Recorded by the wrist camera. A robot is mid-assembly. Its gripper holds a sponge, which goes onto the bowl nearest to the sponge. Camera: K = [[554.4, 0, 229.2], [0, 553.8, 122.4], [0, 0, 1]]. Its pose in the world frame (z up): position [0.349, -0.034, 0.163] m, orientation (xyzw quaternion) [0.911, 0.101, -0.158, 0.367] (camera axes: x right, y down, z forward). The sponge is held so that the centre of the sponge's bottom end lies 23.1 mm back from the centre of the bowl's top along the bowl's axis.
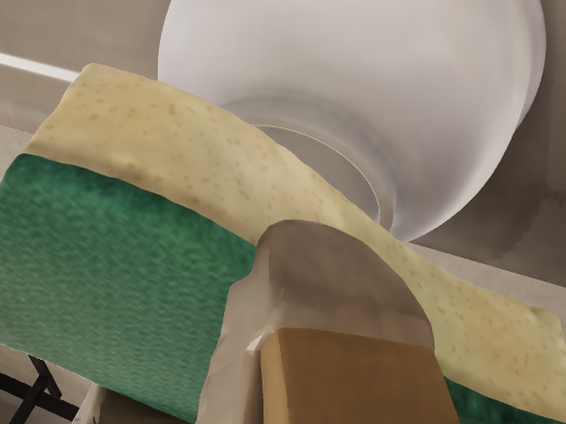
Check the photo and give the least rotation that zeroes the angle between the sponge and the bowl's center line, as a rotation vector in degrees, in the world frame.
[0, -9, 0]
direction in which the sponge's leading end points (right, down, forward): [0.22, -0.67, 0.71]
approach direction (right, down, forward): [0.36, -0.64, 0.68]

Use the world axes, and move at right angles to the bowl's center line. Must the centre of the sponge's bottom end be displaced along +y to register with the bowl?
no
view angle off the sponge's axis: 57°

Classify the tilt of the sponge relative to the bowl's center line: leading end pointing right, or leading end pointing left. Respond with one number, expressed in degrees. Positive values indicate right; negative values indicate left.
-9

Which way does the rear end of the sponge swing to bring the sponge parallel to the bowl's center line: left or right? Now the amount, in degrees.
left, 9°

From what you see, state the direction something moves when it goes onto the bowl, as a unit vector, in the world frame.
[0.00, 0.00, -1.00]
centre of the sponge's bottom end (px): (251, 258)
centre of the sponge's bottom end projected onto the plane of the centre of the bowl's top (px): (281, 188)
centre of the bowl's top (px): (280, 198)

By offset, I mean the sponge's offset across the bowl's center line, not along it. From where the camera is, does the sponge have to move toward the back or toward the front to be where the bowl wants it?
back

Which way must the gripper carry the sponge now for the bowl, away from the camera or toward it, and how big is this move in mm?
Away from the camera, 4 mm.
